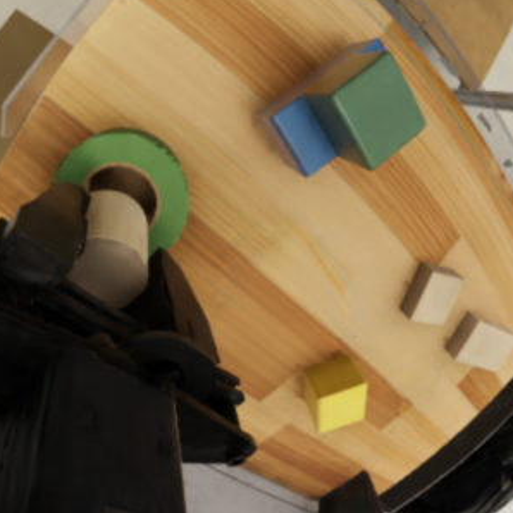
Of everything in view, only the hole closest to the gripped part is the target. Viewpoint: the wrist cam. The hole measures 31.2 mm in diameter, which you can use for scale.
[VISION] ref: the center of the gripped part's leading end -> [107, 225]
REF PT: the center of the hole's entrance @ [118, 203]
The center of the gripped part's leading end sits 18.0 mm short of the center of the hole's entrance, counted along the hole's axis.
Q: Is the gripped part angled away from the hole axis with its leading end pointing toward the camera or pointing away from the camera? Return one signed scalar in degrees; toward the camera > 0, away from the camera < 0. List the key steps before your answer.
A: If it were straight, the gripped part would be seen about 20° from end-on
It's seen about 32° from end-on
Its rear end leans 32 - 20 = 12° away from the camera, so its leading end points toward the camera
Answer: 12
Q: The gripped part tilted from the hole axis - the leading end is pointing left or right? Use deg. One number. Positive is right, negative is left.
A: -7
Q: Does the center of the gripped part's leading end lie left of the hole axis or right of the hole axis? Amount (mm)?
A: Left, 1.0 mm
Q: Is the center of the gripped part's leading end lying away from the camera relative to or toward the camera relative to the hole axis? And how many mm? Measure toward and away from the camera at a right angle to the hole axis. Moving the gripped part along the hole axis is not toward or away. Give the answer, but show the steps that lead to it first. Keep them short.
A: Leading end at [107, 225], hole at [118, 203]
Gap along the axis ≈ 18.0 mm
Pushed straight in, it lands at [112, 211]
Its miss has a component of 9.3 px away from the camera
Scale that way ≈ 2.33 px/mm
Offset = 9.3 / 2.33 = 4.0 mm
Answer: Away, 4.0 mm
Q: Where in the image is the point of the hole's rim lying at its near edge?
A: [132, 168]
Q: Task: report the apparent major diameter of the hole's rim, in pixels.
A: 76 px
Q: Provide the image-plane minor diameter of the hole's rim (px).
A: 73 px
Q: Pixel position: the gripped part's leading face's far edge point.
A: [94, 255]
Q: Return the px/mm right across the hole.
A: 2.4
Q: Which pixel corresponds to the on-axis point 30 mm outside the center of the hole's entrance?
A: [109, 227]
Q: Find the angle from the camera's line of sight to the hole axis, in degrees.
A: 17 degrees
